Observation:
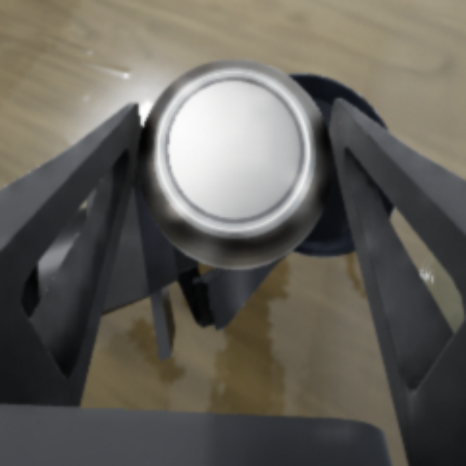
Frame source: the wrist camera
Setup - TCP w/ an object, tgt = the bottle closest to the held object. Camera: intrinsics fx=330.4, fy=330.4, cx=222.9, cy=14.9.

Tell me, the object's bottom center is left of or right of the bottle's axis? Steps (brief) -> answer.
Bottom at (234, 150), bottle at (309, 152)
Gap along the axis ≈ 3.8 mm
Pushed straight on, it lands at (234, 153)
Its miss has a component of 75.4 px left
Scale that way ≈ 2.89 px/mm
Offset = 75.4 / 2.89 = 26.1 mm
Answer: left

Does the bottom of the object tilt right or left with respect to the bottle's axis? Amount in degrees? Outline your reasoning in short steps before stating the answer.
Bottom at (234, 150)
10 mm back along its center line: (233, 143)
If it were straight, that would be at (233, 144)
The difference has a component of 0.7 px right
At about 3.17 px/mm, that's 0.7 / 3.17 = 0.2 mm
Its rear end leans asin(0.2 / 10) = 1° that way, so its bottom points left
Answer: left, 1 deg
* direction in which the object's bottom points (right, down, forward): [0.04, 0.56, 0.83]
